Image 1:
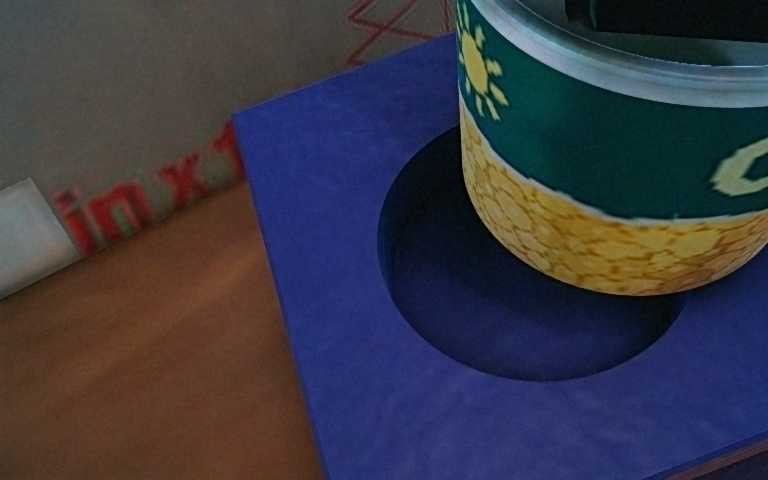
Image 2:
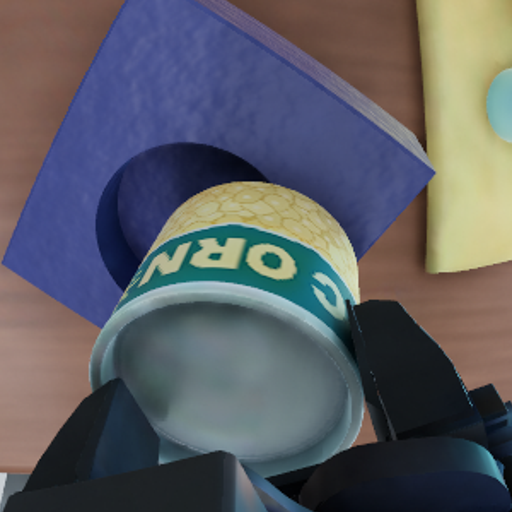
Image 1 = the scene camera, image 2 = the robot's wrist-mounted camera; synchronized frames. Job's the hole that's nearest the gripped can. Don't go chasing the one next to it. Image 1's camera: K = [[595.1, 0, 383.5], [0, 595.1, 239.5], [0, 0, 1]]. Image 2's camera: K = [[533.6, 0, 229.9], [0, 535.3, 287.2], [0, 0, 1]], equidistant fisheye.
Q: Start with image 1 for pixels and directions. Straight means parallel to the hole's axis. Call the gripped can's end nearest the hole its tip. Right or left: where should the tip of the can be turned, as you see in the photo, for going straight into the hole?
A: right
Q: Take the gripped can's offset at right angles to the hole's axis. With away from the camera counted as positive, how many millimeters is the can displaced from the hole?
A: 17 mm
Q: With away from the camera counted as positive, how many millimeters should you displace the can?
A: -17 mm
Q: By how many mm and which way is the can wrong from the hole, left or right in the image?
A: 15 mm right
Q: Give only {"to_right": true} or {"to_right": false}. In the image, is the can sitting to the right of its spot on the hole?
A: {"to_right": true}
